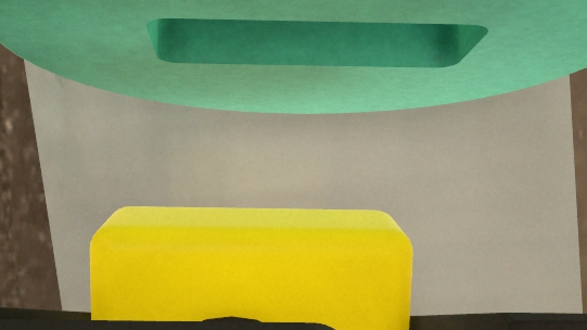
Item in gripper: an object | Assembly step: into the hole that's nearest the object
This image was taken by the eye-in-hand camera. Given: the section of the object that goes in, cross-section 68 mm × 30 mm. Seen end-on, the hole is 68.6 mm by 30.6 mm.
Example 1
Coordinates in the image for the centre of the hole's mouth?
(313, 45)
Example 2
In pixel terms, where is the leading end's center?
(252, 217)
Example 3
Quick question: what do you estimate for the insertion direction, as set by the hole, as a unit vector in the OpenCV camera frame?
[0.01, -0.99, 0.12]
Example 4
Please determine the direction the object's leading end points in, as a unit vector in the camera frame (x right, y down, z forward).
[0.02, -0.99, -0.17]
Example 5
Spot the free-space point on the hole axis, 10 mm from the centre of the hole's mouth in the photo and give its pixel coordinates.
(313, 91)
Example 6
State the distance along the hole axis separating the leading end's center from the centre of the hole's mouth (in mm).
35.7
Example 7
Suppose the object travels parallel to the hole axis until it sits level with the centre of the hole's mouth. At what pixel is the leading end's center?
(254, 60)
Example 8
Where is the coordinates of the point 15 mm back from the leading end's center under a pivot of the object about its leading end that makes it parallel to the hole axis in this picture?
(252, 284)
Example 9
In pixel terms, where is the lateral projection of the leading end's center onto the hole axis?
(313, 212)
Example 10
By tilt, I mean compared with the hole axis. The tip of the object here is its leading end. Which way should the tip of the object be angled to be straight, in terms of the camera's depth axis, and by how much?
Away from the camera, 17°
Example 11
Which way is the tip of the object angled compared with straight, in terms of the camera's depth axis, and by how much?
Toward the camera, 17°
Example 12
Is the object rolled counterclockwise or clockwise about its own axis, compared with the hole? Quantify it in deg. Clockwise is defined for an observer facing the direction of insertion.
1 degree counterclockwise
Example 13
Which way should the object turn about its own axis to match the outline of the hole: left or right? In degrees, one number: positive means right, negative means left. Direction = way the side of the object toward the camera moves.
1
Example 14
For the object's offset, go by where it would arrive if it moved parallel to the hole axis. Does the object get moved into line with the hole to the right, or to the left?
right
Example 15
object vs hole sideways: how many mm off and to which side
13.1 mm, left
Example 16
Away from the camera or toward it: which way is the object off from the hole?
away
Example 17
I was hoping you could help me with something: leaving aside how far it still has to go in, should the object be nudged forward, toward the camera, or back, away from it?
forward
